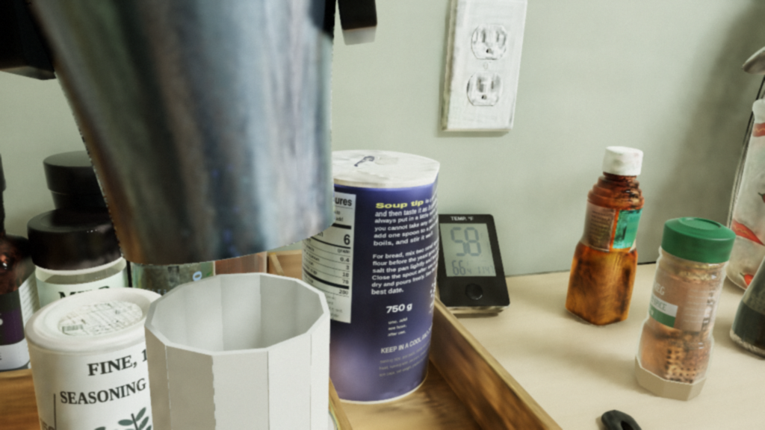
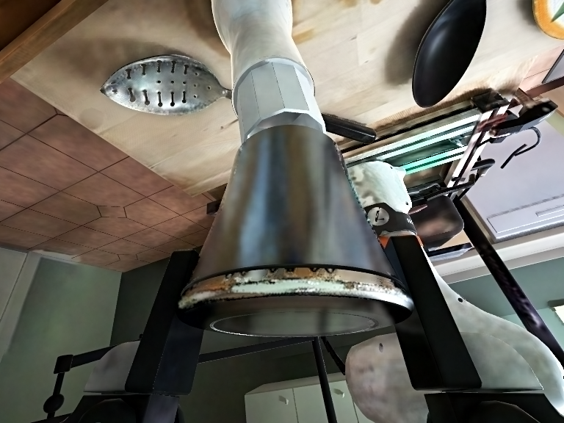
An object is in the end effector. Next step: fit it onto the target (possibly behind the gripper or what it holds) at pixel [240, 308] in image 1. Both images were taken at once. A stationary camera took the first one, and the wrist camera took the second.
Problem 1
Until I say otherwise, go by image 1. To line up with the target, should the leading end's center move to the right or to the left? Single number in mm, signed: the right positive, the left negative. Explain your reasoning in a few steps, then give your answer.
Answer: Leading end at [232, 232], target at [240, 308]
Gap along the axis ≈ 17.6 mm
Pushed straight on, it lands at [235, 302]
Its miss has a component of 4.9 px to the left
Scale that way ≈ 4.39 px/mm
Offset = 4.9 / 4.39 = 1.1 mm
Answer: 1.1
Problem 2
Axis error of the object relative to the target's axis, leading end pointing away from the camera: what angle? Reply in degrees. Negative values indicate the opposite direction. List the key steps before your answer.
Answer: If it were straight, the object would be seen about 71° from end-on
It's seen about 78° from end-on
Its rear end leans 78 - 71 = 7° further from the camera, so its leading end points nearer to the camera
Answer: -7
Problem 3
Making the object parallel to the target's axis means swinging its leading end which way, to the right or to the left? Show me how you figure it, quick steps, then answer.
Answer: Leading end at [232, 232]
30 mm back along its center line: [209, 99]
If it were straight, that would be at [228, 100]
The difference has a component of 19.4 px to the left
At about 4.82 px/mm, that's 19.4 / 4.82 = 4.0 mm
Its rear end leans asin(4.0 / 30) = 8° that way, so its leading end points to the right
Answer: Left
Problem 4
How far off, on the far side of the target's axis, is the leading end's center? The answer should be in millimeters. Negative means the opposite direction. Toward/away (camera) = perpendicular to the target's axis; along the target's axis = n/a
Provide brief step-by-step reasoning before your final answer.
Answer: Image 1: leading end at [232, 232], target at [240, 308]
Image 2: leading end at [288, 171], target at [285, 146]
Let g be the gap along the axis, d the offset away from image 1's camera, and s the offset to the right in image 1
s ≈ -1.1 mm
In image 1 it looks 17.1 mm out along the axis: 0.9 g + 0.45 d = 17.1
In image 2 it looks 10.6 mm out along the axis: 0.72 g - 0.69 d - 0.08 s = 10.6
Solving: g = 17.5 mm, d = 3.0 mm
Answer: 3.0
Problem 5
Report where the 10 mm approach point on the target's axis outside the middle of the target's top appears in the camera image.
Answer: [238, 268]
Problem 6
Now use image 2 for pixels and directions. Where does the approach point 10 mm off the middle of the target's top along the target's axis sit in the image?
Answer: [289, 161]
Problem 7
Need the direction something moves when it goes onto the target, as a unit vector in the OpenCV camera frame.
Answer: [-0.17, -0.86, 0.49]
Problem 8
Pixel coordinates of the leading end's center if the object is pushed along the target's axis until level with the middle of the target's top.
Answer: [281, 143]
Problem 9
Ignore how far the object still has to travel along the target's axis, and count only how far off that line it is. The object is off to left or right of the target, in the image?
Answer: Left
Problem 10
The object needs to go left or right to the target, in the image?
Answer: Right
